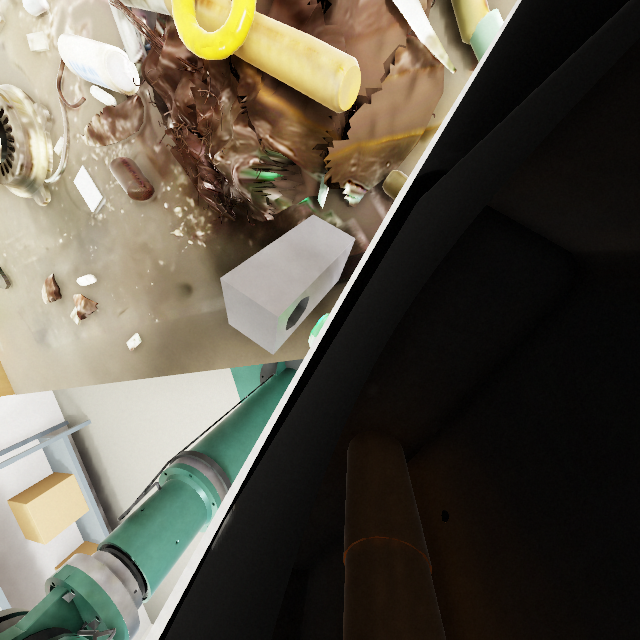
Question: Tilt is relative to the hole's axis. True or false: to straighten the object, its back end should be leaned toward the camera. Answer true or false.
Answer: false
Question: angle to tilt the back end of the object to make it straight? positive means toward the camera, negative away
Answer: -4°
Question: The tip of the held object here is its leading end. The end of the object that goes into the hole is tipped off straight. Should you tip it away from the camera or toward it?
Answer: toward
